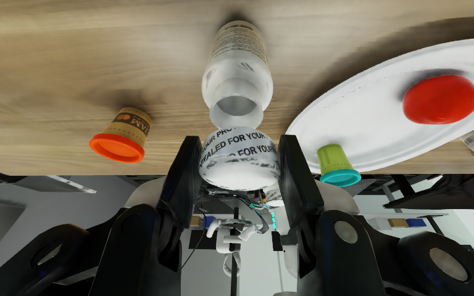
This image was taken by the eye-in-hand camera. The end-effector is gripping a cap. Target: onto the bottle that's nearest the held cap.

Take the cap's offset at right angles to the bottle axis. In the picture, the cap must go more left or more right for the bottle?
More left
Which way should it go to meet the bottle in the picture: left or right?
Left
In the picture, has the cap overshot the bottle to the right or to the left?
It has overshot to the right.
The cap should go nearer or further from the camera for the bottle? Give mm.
Nearer, 7.0 mm.
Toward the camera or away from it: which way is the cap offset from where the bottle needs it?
Away
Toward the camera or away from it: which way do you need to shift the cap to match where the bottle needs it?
Toward
